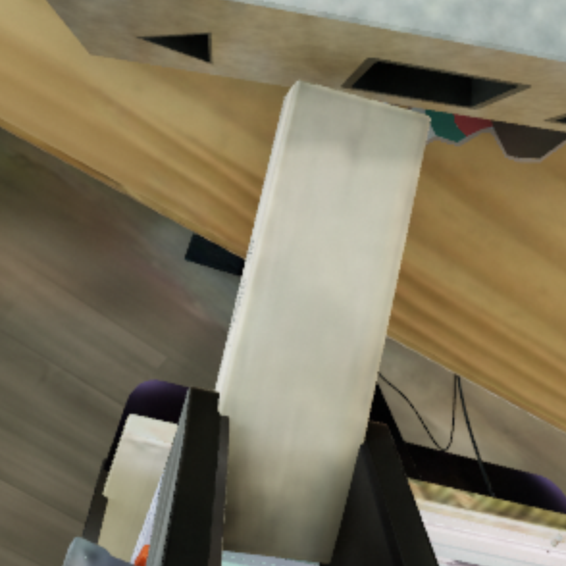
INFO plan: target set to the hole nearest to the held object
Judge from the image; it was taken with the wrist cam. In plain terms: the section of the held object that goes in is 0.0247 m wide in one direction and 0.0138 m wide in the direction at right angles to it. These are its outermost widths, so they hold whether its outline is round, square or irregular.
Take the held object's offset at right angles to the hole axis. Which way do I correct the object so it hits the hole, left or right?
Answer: right
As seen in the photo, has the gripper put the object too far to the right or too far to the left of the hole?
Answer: It has put it too far to the left.
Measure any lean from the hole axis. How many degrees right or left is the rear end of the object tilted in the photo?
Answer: 7° left.
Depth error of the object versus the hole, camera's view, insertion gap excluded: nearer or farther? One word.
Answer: nearer
